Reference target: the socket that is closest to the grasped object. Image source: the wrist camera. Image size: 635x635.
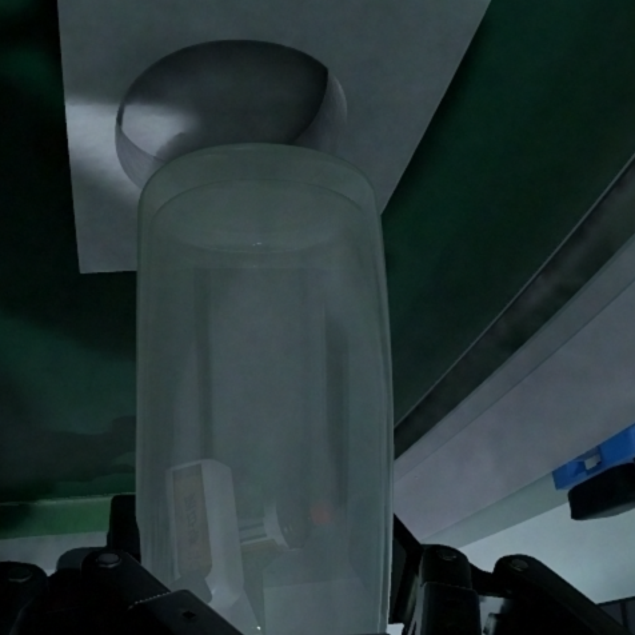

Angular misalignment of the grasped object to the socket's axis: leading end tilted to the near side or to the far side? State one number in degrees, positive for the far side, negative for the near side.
-15.7
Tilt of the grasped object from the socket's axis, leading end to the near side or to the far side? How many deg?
Near side, 15.7 degrees
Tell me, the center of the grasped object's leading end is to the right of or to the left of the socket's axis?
Right
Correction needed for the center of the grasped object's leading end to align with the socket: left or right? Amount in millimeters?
Left, 2 mm
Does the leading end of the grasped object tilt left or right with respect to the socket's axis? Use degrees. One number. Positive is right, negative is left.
9.3
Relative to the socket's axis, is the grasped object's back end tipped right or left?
Left
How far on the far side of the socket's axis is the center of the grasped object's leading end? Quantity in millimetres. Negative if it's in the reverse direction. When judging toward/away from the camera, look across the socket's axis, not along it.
9
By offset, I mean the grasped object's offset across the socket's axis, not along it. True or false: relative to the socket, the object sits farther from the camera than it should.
True
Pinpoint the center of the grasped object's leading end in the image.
(256, 196)
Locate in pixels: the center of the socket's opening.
(232, 134)
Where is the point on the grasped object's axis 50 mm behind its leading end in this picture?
(262, 371)
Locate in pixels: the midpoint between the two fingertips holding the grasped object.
(244, 517)
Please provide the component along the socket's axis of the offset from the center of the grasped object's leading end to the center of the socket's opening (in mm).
18 mm
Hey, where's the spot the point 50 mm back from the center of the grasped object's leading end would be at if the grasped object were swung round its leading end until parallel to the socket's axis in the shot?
(290, 351)
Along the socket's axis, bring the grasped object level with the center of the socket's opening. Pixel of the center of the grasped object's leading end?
(245, 153)
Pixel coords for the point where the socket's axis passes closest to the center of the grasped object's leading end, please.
(243, 177)
